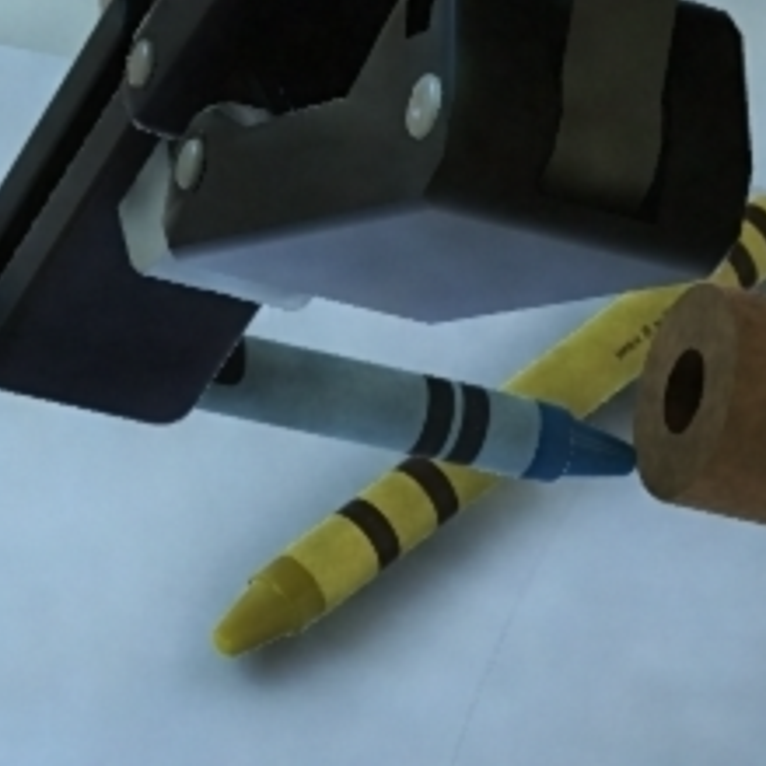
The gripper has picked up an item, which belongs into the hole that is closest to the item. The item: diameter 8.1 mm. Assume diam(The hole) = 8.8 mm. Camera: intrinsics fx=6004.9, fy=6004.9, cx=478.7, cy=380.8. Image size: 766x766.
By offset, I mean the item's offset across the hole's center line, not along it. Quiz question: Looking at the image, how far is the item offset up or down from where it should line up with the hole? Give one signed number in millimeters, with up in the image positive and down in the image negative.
-7.9 mm
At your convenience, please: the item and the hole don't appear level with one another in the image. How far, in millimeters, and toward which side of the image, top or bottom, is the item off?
Toward the bottom, 7.9 mm
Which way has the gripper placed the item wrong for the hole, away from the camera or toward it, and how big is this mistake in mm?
Away from the camera, 1.6 mm.
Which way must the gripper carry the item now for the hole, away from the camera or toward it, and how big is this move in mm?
Toward the camera, 1.6 mm.
